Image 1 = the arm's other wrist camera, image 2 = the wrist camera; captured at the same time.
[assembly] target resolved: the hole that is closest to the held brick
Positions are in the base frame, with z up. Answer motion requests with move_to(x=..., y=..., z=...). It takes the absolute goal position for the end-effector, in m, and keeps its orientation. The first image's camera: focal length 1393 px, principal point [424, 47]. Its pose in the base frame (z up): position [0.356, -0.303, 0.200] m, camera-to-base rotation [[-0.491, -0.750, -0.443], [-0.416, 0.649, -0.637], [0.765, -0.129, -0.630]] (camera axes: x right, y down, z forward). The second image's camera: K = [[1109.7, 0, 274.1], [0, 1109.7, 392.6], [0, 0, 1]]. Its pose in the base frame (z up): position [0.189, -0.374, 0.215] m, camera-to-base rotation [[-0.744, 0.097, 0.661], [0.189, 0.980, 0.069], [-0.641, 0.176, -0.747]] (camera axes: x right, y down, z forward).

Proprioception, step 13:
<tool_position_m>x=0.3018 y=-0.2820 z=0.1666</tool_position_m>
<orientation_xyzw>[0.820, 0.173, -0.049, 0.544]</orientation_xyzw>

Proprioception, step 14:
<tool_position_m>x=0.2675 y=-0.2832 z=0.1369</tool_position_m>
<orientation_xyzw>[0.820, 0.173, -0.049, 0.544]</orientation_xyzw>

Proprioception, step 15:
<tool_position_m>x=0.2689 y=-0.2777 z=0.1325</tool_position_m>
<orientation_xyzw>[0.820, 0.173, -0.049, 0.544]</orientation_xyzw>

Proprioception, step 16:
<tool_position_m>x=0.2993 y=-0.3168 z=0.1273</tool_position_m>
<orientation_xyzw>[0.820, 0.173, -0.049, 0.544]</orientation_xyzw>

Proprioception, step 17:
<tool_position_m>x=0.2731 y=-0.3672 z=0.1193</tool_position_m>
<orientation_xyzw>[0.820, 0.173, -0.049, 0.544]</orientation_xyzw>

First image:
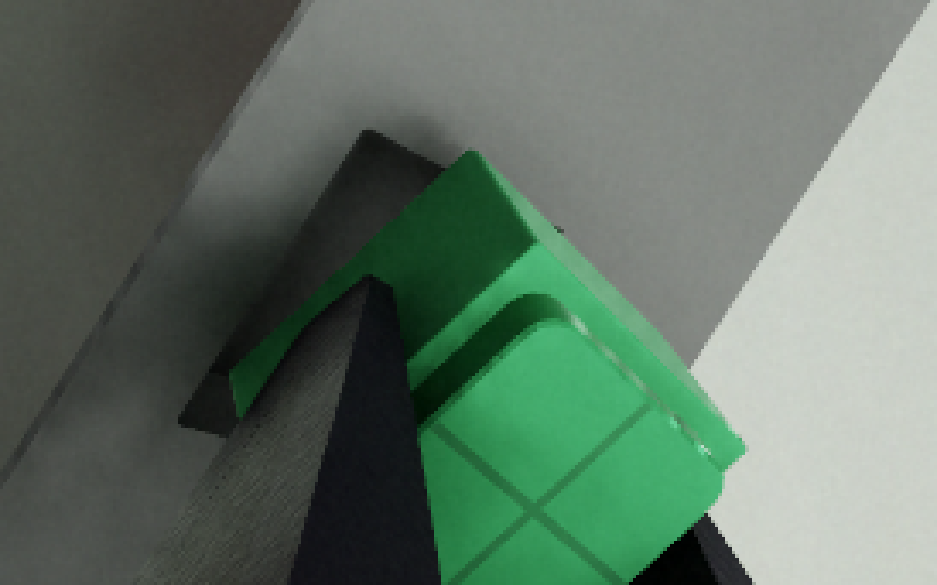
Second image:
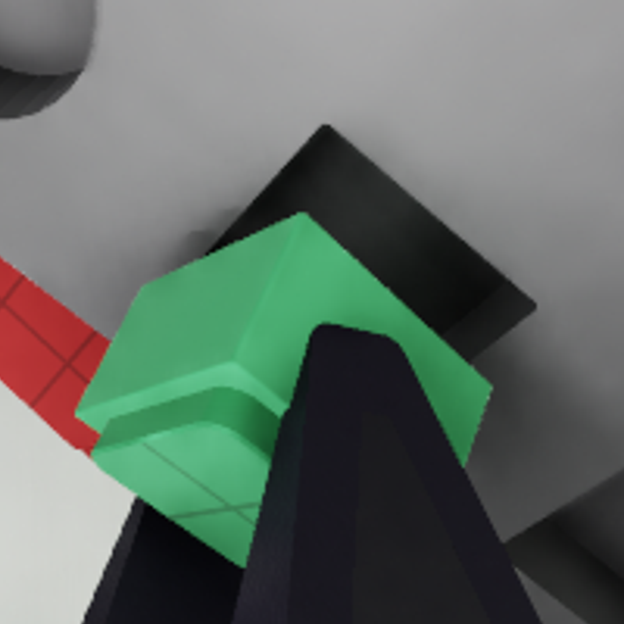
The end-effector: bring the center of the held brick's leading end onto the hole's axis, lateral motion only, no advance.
move_to(x=0.2721, y=-0.3654, z=0.1180)
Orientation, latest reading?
[0.820, 0.173, -0.049, 0.544]
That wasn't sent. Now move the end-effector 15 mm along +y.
move_to(x=0.2731, y=-0.3522, z=0.1193)
